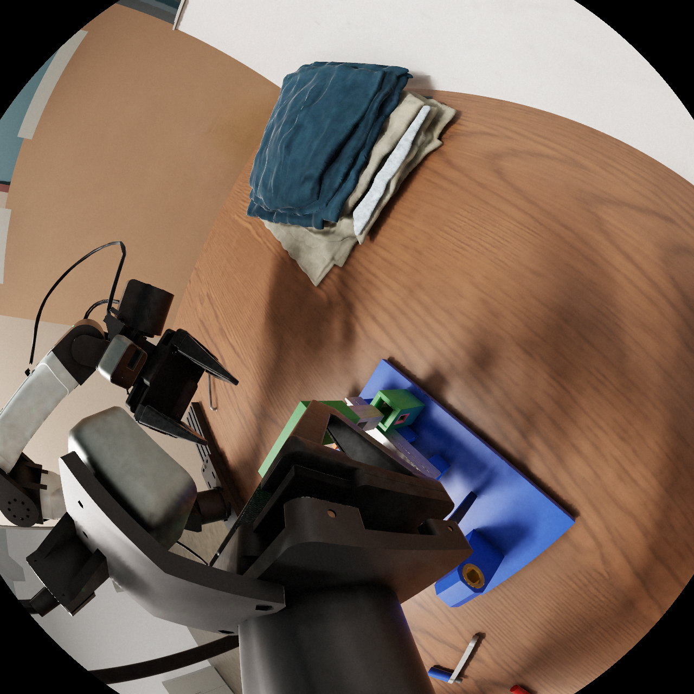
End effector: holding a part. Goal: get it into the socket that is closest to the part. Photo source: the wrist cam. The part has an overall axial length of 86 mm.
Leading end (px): (376, 416)
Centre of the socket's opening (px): (382, 410)
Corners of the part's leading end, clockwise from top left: (375, 406), (385, 415), (377, 426), (366, 417)
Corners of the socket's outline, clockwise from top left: (380, 397), (394, 409), (383, 424), (370, 412)
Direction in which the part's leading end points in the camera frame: [0.55, 0.14, 0.82]
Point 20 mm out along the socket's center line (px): (368, 412)
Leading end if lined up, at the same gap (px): (373, 412)
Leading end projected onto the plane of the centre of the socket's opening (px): (384, 414)
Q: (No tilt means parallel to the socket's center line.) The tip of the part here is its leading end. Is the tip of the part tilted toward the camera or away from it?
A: away
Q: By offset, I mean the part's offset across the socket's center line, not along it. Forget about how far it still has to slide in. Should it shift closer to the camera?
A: No
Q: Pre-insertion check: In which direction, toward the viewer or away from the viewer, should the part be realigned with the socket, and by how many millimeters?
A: Away from the viewer, 1.7 mm
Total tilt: 6°
